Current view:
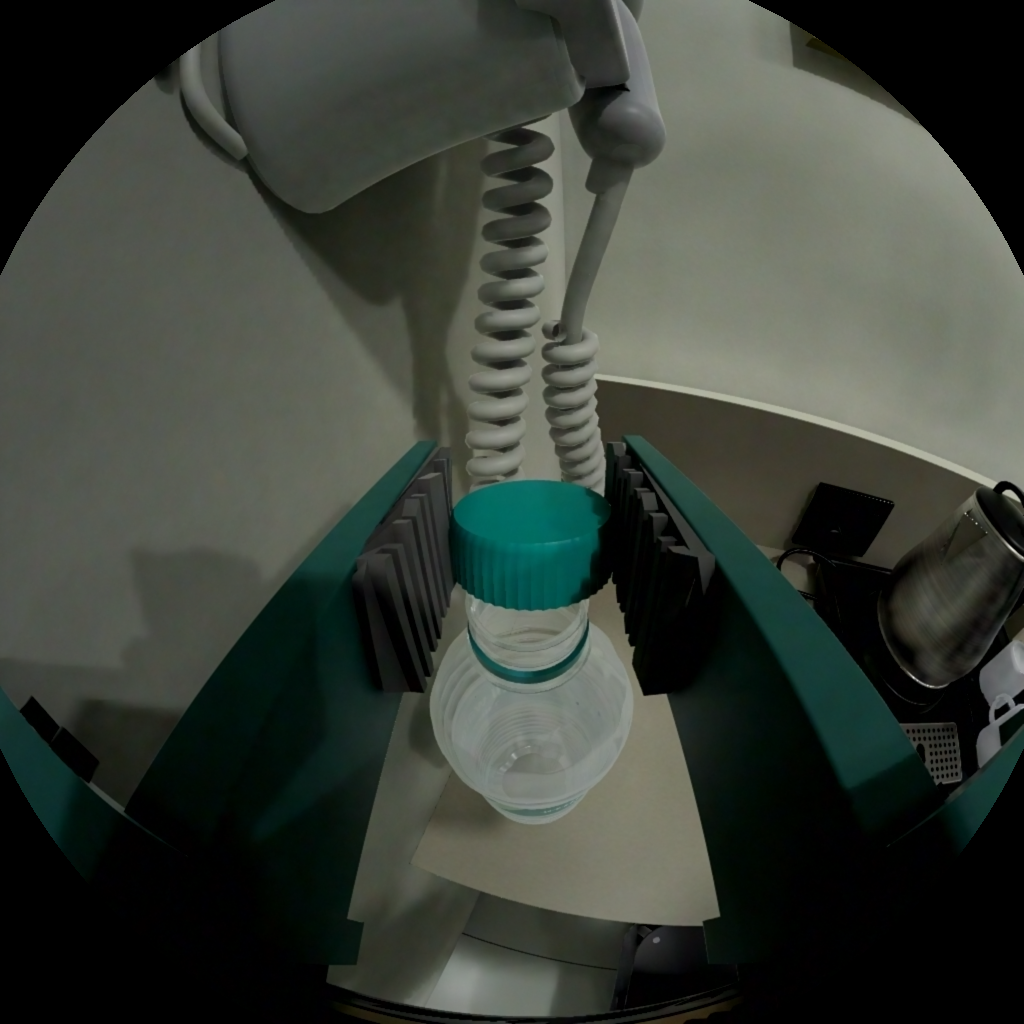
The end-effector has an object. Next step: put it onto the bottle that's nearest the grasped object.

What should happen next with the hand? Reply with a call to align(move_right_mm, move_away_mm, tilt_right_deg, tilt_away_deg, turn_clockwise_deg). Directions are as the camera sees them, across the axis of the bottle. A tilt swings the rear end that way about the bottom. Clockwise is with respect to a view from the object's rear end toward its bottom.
align(-1.6, 0.4, -1, -18, 0)
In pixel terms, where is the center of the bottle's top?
(526, 594)
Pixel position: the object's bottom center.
(533, 561)
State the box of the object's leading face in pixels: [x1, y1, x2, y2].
[453, 526, 613, 611]
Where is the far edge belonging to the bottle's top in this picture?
(525, 549)
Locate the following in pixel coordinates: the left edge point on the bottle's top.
(464, 596)
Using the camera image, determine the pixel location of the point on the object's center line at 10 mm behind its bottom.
(532, 515)
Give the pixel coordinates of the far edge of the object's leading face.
(530, 526)
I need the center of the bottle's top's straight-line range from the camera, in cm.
8.7 cm
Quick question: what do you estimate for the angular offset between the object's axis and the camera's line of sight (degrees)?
59°
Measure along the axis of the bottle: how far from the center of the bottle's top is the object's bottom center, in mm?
11.9 mm
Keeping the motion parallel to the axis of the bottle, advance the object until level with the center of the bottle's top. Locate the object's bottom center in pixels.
(534, 596)
